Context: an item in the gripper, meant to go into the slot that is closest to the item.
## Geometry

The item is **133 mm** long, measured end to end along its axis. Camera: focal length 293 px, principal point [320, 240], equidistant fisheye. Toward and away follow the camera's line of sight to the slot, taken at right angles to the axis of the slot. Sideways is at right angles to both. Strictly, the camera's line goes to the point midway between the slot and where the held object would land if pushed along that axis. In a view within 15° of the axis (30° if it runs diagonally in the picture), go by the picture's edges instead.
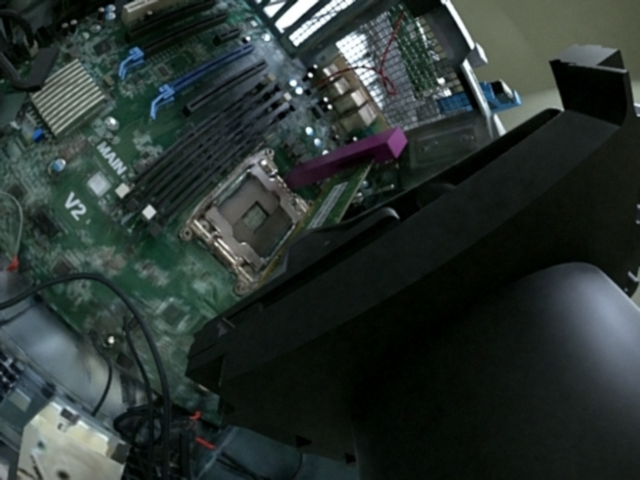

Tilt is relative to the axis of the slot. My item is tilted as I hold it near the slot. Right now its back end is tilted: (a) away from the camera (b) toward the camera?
b
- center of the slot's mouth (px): [354, 161]
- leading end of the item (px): [353, 167]
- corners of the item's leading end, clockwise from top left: [333, 173], [373, 159], [374, 160], [335, 175]
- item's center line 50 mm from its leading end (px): [317, 222]
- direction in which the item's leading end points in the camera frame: [0.43, -0.71, 0.56]
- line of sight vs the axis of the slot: 45°
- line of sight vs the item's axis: 40°
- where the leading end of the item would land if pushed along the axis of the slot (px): [356, 163]
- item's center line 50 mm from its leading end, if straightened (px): [309, 223]
